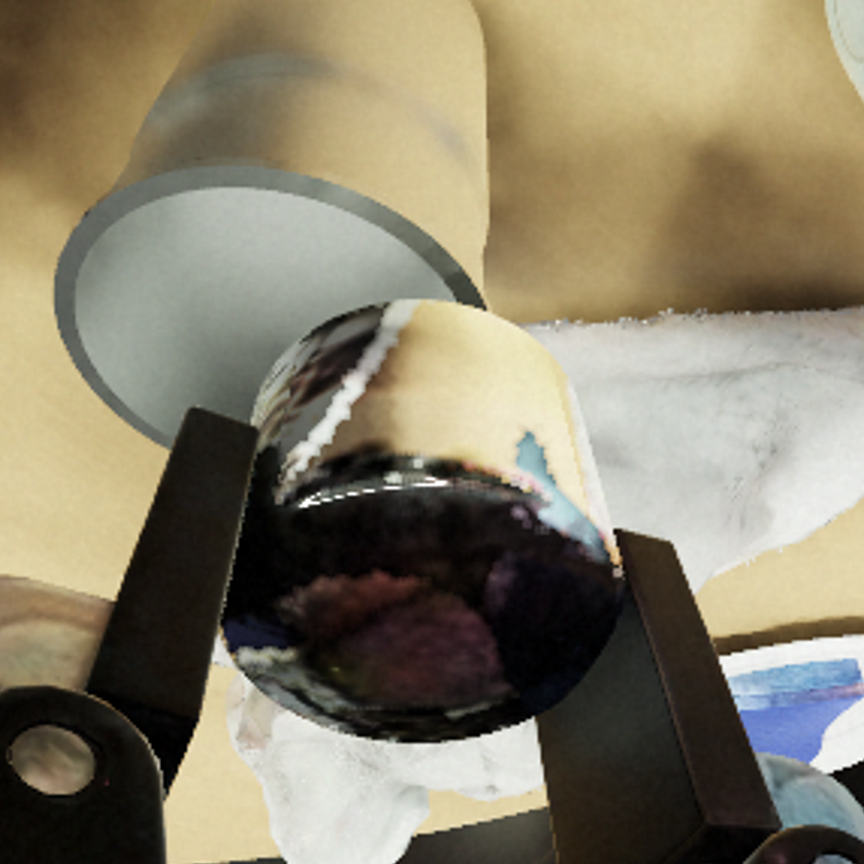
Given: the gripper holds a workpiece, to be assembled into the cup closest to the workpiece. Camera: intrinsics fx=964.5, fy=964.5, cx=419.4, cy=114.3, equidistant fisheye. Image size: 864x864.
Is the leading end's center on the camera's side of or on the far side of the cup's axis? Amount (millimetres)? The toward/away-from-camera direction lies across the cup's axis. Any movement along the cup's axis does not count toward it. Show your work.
Leading end at [417, 442], cup at [268, 349]
Gap along the axis ≈ 14.0 mm
Pushed straight in, it lands at [424, 355]
Its miss has a component of 21.6 px towards the camera
Scale that way ≈ 5.41 px/mm
Offset = 21.6 / 5.41 = 4.0 mm
=> 4.0 mm to the camera's side
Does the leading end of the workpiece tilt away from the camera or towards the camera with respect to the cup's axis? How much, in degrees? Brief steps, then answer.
If it were straight, the workpiece would be seen about 52° from end-on
It's seen about 35° from end-on
Its tail end leans 52 - 35 = 17° towards the camera, so its leading end points away from the camera
=> 17° away
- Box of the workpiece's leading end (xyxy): [254, 296, 581, 562]
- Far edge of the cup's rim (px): [258, 467]
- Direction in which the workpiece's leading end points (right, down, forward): [0.00, -0.27, 0.96]
